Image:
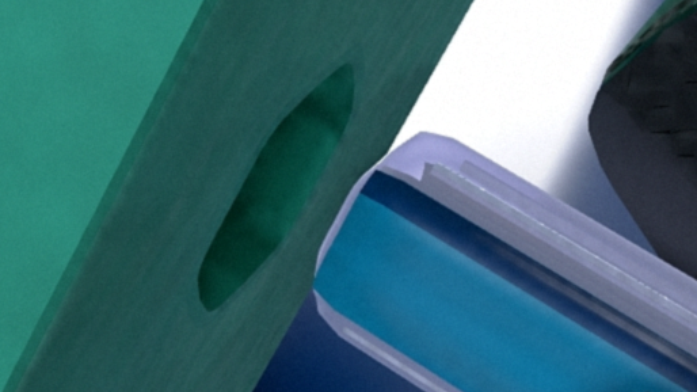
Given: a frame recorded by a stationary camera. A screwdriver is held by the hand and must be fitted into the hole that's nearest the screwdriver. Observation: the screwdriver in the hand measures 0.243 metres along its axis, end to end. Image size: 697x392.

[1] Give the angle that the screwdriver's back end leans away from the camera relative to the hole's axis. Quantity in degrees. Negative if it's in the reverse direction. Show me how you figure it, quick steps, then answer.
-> If it were straight, the screwdriver would be seen about 80° from end-on
It's seen about 75° from end-on
Its back end leans 80 - 75 = 5° towards the camera, so its leading end points away from the camera
Final answer: -5

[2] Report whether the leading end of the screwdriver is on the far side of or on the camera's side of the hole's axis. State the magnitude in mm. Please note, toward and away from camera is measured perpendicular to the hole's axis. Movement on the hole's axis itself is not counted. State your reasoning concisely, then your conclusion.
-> Leading end at (355, 213), hole at (278, 189)
Gap along the axis ≈ 7.2 mm
Pushed straight in, it lands at (296, 177)
Its miss has a component of 8.2 px away from the camera
Scale that way ≈ 2.19 px/mm
Offset = 8.2 / 2.19 = 3.7 mm
Final answer: 3.7 mm to the far side
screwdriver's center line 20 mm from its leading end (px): (525, 318)
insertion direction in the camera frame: [-0.83, -0.53, 0.20]
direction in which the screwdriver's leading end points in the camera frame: [-0.81, -0.52, 0.28]
